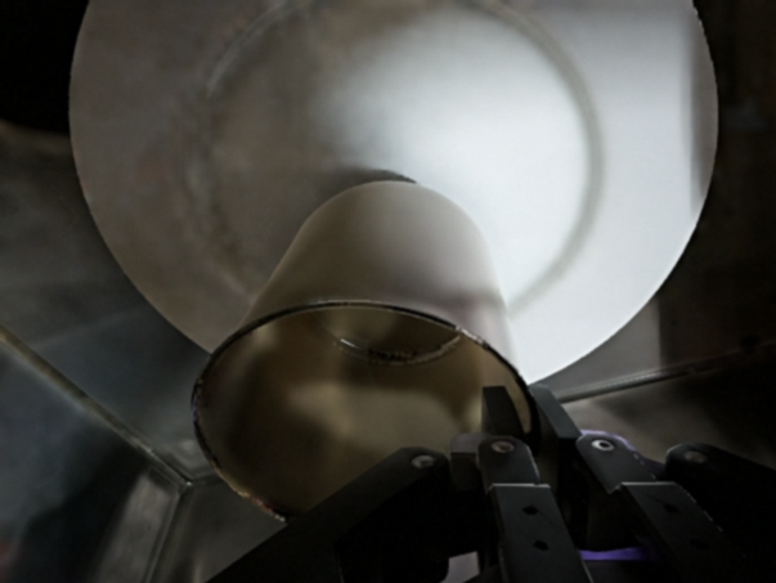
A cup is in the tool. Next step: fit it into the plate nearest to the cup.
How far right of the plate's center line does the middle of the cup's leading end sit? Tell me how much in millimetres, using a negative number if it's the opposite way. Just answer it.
2

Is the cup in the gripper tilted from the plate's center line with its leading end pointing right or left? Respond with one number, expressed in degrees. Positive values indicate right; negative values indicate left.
1

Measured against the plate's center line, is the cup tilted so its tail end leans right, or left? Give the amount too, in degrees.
Left, 1°

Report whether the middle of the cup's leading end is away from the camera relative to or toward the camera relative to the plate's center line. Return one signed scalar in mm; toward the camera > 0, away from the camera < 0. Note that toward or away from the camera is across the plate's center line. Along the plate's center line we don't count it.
-21

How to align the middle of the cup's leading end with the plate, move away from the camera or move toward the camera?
Toward

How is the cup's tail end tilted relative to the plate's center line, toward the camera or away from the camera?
Toward

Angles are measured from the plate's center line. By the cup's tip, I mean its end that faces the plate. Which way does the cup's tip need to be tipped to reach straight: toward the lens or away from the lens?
Toward the lens, by 5°.
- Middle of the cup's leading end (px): (394, 276)
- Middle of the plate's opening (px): (390, 224)
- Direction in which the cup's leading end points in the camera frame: [0.00, -0.60, 0.80]
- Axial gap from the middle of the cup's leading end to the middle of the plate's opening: 3 mm
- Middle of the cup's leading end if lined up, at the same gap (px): (390, 230)
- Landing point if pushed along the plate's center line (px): (394, 270)
